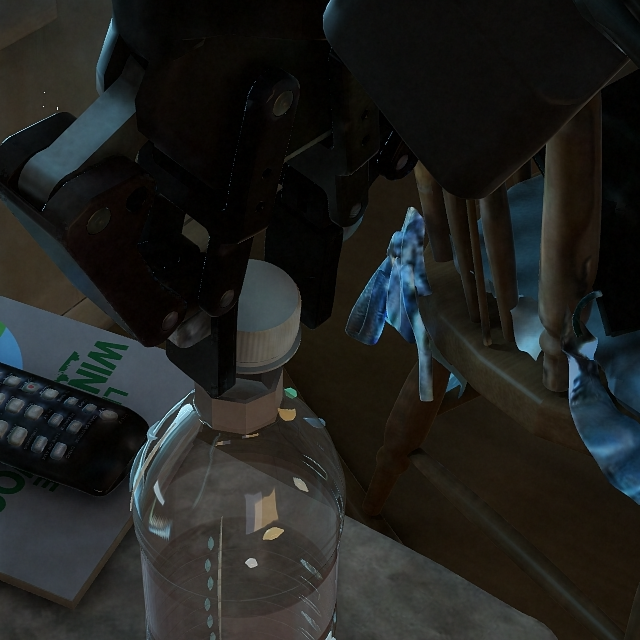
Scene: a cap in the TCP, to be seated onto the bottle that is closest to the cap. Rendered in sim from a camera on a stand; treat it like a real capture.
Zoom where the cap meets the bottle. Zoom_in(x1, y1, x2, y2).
zoom_in(130, 220, 350, 440)
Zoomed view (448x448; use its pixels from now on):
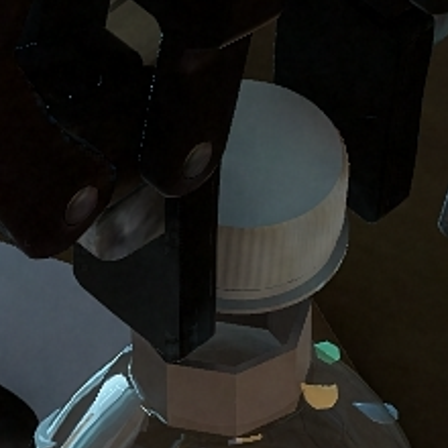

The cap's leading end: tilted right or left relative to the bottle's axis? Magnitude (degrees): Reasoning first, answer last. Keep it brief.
Leading end at x=237, y=228
10 mm back along its center line: x=240, y=179
If it were straight, that would be at x=236, y=172
The difference has a component of 3.6 px right
At about 7.46 px/mm, that's 3.6 / 7.46 = 0.5 mm
Its back end leans asin(0.5 / 10) = 3° that way, so its leading end points left
Answer: Left, 3°

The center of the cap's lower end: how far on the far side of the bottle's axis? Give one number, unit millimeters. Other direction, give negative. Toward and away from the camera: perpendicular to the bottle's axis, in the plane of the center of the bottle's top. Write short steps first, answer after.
Leading end at x=237, y=228, bottle at x=221, y=311
Gap along the axis ≈ 5.1 mm
Pushed straight on, it lands at x=237, y=256
Its miss has a component of 54.9 px farther from the camera
Scale that way ≈ 4.95 px/mm
Offset = 54.9 / 4.95 = 11.1 mm
Answer: 11.1

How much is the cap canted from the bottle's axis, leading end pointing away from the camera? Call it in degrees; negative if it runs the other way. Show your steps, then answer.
Leading end at x=237, y=228
10 mm back along its center line: x=240, y=179
If it were straight, that would be at x=236, y=172
The difference has a component of 6.5 px closer to the camera
At about 4.81 px/mm, that's 6.5 / 4.81 = 1.4 mm
Its back end leans asin(1.4 / 10) = 8° that way, so its leading end points farther from the camera
Answer: 8

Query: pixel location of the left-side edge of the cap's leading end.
x=124, y=225

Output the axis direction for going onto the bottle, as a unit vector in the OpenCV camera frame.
[-0.04, 0.76, 0.65]

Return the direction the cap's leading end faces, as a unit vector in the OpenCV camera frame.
[-0.09, 0.66, 0.74]
